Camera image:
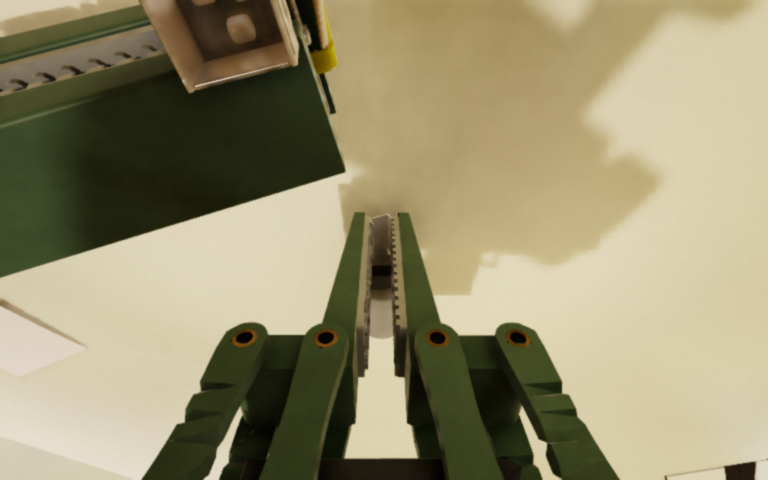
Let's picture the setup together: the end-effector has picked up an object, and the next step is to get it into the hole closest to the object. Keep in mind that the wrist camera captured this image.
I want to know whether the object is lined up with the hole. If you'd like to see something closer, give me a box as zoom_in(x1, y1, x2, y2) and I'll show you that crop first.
zoom_in(330, 180, 430, 280)
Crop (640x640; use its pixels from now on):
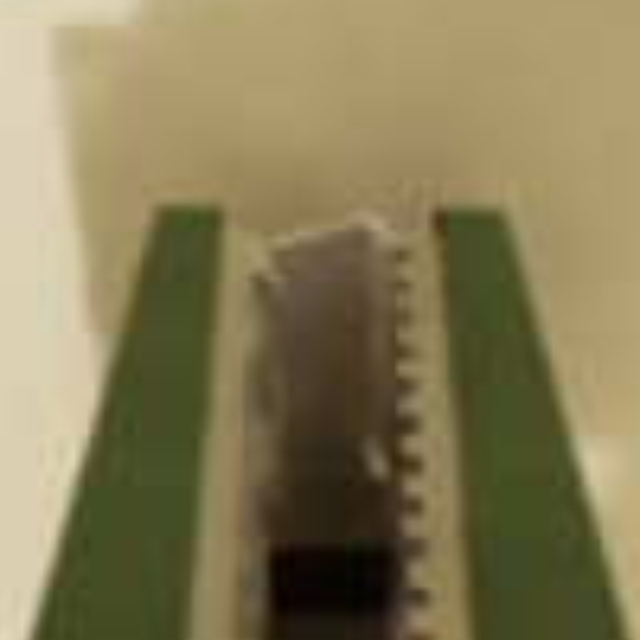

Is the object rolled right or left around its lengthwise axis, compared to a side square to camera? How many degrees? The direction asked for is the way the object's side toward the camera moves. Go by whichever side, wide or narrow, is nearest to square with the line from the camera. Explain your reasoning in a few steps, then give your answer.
Across its leading end, its midline runs from x=264, y=484 to x=383, y=451
Square to the camera, that would run from x=260, y=467 to x=388, y=468
So it's rolled about 23° right
Answer: right, 23°

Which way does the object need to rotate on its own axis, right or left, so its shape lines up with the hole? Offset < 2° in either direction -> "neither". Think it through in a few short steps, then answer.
Across its leading end, its midline runs from x=264, y=484 to x=383, y=451
Matched to the hole, that would run from x=260, y=467 to x=388, y=468
So it's rolled about 24° right
Answer: left

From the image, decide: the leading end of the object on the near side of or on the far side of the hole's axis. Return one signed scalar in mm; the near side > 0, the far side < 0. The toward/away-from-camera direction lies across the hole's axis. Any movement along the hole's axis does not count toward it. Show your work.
Leading end at x=324, y=467, hole at x=319, y=581
Gap along the axis ≈ 3.3 mm
Pushed straight in, it lands at x=326, y=501
Its miss has a component of 79.9 px to the far side
Scale that way ≈ 9.73 px/mm
Offset = 79.9 / 9.73 = 8.2 mm
Answer: -8.2

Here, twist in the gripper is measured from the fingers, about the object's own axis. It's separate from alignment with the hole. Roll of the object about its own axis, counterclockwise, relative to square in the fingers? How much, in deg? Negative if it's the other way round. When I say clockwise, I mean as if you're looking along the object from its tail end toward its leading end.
23
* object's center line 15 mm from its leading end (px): x=325, y=303
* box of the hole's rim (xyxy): [236, 545, 402, 618]
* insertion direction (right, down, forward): [0.03, 0.76, 0.65]
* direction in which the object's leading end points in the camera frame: [-0.01, 0.77, 0.63]
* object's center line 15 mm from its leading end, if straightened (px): x=317, y=305
